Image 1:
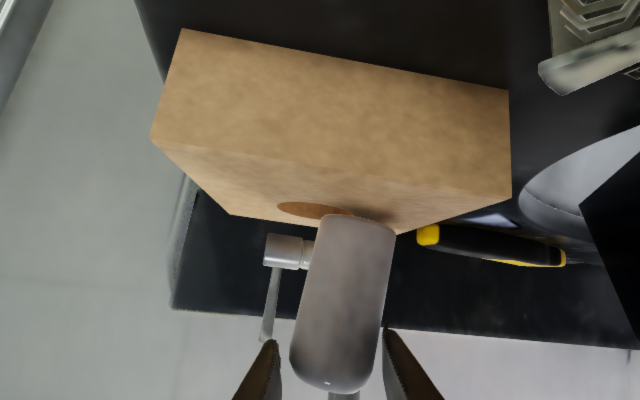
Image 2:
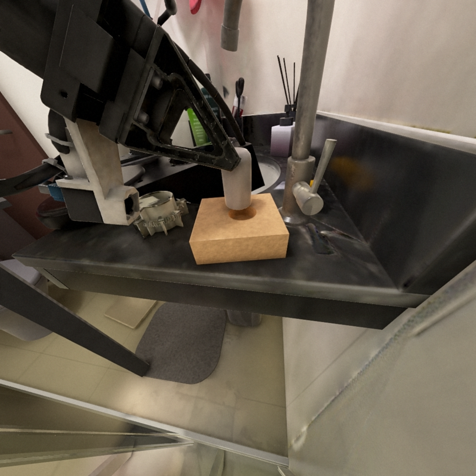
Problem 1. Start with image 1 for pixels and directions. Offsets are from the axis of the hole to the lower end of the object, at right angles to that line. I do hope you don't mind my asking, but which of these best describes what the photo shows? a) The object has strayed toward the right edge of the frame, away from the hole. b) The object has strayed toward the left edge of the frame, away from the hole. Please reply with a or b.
a
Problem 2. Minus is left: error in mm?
17.1 mm
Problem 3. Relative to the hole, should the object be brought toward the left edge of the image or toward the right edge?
It should be brought toward the left edge.
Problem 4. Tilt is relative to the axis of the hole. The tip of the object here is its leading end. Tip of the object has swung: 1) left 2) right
2
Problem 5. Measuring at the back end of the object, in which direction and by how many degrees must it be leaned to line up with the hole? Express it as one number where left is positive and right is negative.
-6°
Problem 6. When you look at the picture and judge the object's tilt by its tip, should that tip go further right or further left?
The tip should go further left.
